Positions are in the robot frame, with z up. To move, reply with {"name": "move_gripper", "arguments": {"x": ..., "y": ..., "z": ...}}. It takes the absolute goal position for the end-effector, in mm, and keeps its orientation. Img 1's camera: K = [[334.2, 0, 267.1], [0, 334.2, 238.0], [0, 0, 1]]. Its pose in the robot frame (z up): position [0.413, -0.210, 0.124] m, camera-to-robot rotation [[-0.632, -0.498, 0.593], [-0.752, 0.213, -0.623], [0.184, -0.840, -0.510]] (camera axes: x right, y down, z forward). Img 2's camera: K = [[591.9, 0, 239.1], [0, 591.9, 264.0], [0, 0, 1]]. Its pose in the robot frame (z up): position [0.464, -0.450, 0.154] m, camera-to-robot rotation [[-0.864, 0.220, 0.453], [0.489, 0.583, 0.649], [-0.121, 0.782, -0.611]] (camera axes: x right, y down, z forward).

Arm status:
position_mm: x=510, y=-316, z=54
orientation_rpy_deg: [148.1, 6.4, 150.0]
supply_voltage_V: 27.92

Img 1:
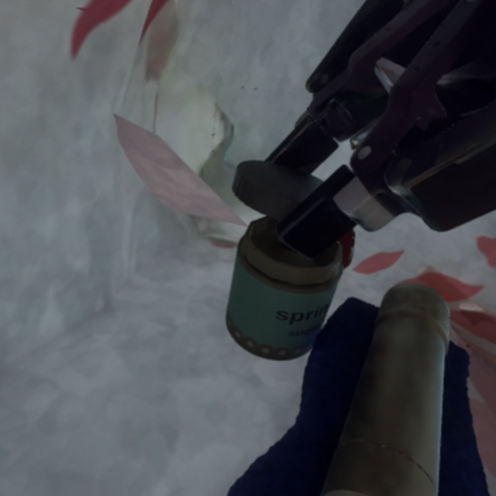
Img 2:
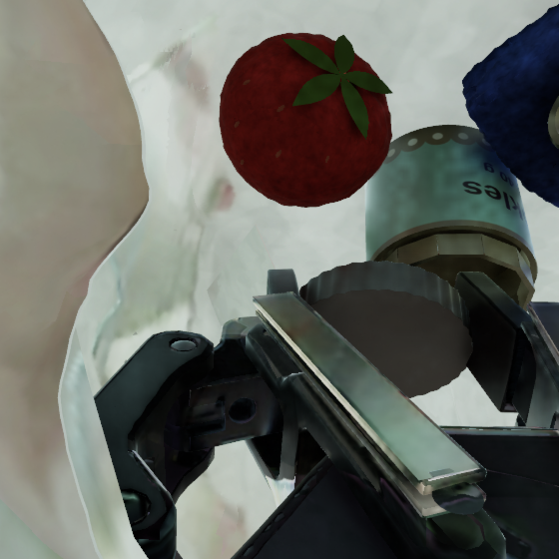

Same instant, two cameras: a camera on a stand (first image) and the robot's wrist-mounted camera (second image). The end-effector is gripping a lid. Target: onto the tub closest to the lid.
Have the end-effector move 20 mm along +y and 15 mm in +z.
{"name": "move_gripper", "arguments": {"x": 510, "y": -296, "z": 69}}
